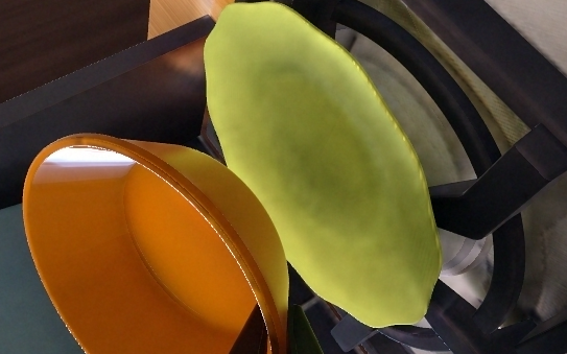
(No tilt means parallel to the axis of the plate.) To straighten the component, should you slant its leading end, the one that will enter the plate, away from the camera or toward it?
toward
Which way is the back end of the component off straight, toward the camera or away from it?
Toward the camera, by 20°.
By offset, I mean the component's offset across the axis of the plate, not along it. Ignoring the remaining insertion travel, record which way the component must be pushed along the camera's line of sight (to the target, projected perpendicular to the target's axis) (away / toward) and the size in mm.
Away, 3.6 mm
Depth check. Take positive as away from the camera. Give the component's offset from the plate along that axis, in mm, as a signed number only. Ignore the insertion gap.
-3.6
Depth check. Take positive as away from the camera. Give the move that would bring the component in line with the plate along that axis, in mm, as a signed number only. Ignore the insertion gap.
+3.6
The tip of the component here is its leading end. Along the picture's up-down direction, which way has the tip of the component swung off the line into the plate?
Upward
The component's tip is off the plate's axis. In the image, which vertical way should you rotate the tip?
Down
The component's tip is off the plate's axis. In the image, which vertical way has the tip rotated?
Up
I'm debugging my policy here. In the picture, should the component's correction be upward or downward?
Upward
